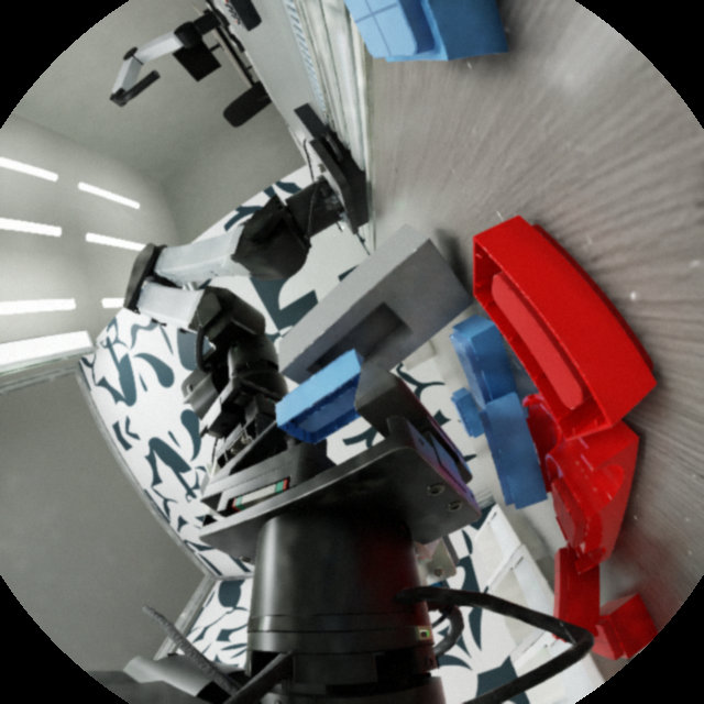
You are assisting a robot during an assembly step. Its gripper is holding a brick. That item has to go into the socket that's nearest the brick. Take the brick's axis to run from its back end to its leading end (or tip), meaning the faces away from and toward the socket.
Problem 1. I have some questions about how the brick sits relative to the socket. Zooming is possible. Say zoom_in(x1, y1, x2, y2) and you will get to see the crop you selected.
zoom_in(210, 180, 510, 480)
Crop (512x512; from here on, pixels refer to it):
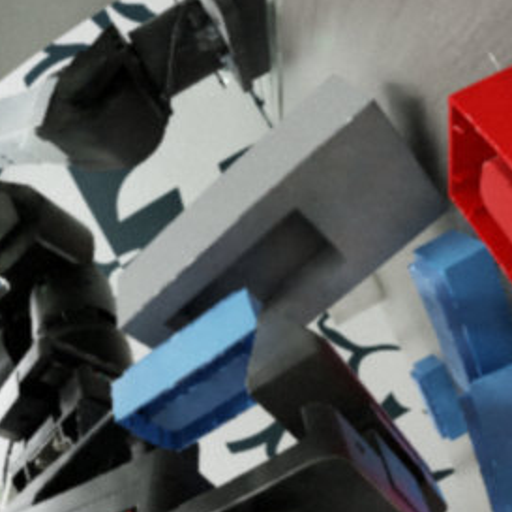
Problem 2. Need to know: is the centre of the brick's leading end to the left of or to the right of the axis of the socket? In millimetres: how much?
left, 26.4 mm
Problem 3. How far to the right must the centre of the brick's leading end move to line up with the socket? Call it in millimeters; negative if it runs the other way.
26.4
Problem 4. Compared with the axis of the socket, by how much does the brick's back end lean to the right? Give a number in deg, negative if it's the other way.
0.5
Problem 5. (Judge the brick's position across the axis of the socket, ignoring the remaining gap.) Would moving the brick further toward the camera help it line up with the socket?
Yes
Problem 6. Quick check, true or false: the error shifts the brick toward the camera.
False
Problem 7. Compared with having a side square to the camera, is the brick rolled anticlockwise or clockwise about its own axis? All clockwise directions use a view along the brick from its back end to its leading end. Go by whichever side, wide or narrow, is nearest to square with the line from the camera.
anticlockwise
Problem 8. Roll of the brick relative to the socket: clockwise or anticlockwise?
clockwise
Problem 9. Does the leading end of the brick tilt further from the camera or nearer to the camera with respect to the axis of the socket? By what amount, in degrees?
nearer, 0.6°
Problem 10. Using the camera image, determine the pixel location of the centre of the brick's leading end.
(199, 350)
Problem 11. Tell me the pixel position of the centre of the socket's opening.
(256, 292)
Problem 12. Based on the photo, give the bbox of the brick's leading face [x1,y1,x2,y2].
[120, 286, 280, 402]
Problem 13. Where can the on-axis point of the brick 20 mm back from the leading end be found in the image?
(207, 389)
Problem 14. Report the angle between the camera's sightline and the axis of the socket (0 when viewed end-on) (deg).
40.1°
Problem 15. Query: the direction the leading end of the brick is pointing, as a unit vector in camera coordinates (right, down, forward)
[-0.21, -0.61, 0.76]
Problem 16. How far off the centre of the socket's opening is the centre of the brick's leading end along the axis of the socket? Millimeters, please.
6.9 mm
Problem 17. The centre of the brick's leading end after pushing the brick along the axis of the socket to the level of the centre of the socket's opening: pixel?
(196, 337)
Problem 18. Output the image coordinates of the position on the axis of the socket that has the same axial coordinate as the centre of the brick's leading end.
(260, 303)
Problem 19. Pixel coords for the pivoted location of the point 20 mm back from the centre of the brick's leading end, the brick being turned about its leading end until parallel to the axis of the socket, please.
(207, 389)
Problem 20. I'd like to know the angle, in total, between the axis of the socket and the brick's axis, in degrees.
0.8°
